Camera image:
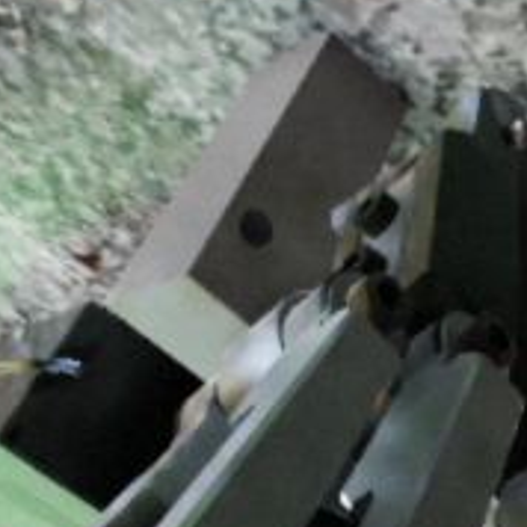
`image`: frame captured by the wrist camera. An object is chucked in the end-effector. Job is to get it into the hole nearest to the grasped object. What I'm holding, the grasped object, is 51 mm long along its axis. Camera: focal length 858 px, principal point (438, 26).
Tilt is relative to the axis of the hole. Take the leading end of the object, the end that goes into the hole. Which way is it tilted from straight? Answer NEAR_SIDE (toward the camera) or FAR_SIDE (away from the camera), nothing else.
FAR_SIDE
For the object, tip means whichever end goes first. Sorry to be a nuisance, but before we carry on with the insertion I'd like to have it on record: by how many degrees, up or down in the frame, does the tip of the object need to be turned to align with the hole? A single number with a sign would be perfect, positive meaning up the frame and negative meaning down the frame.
+9.8°
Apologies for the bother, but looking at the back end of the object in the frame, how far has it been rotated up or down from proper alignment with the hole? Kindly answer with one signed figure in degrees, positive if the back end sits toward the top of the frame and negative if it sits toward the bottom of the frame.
+9.8°
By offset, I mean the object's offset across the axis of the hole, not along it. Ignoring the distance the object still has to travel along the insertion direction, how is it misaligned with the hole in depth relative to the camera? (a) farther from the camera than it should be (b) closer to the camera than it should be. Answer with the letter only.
a
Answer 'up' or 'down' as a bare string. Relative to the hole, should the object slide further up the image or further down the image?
up
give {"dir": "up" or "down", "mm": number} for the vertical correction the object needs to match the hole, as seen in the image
{"dir": "up", "mm": 5.0}
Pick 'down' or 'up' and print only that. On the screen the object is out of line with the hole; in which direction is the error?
down
